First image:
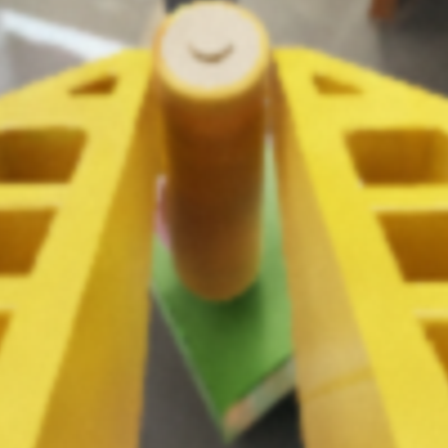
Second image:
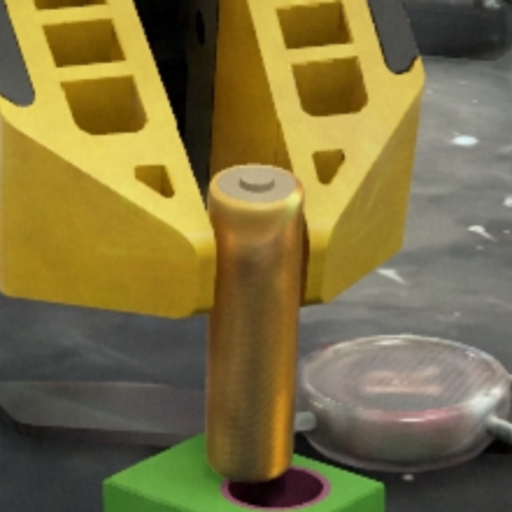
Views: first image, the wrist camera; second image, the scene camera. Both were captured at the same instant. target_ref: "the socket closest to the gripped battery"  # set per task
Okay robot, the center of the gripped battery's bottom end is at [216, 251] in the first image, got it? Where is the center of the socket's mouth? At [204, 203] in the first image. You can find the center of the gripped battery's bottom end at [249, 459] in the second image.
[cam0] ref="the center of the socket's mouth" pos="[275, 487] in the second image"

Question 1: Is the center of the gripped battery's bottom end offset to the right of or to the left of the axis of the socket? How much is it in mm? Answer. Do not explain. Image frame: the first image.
Right, 1.2 mm
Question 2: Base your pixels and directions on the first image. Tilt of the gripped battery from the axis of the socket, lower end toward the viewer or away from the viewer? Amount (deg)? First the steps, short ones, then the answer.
Lower end at [216, 251]
50 mm back along its center line: [210, 38]
If it were straight, that would be at [204, 109]
The difference has a component of 72.9 px away from the viewer
At about 8.5 px/mm, that's 72.9 / 8.5 = 8.6 mm
Its top leans asin(8.6 / 50) = 10° that way, so its lower end points toward the viewer
=> Toward, 10 degrees
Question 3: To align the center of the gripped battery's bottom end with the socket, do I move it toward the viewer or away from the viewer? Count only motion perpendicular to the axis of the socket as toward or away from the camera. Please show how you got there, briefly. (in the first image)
The first image: lower end at [216, 251], socket at [204, 203]
The second image: lower end at [249, 459], socket at [275, 487]
Let g be the gap along the axis, d the offset away from the first image's camera, and s the offset to the right in the first image
s ≈ 1.2 mm
In the first image it looks -6.6 mm out along the axis: 0.31 g + 0.95 d - 0.01 s = -6.6
In the second image it looks 4.5 mm out along the axis: 0.91 g - 0.39 d - 0.17 s = 4.5
Solving: g = 1.9 mm, d = -7.6 mm
=> Away
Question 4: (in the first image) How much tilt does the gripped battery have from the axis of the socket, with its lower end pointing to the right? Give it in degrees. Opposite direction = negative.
-2
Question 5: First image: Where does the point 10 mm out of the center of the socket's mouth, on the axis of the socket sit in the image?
[202, 181]
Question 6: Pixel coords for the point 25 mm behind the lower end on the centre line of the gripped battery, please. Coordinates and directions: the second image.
[252, 325]
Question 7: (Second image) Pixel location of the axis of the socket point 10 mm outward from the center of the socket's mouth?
[274, 429]
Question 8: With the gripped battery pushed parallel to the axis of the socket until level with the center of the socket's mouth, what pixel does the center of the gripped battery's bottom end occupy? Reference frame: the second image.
[249, 470]
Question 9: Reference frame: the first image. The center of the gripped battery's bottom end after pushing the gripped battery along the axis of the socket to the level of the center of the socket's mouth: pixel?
[216, 255]
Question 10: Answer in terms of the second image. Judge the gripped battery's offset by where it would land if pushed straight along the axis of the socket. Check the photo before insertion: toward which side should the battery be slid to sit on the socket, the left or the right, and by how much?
The right, 4.1 mm
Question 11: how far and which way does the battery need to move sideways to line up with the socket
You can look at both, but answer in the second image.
4.1 mm right
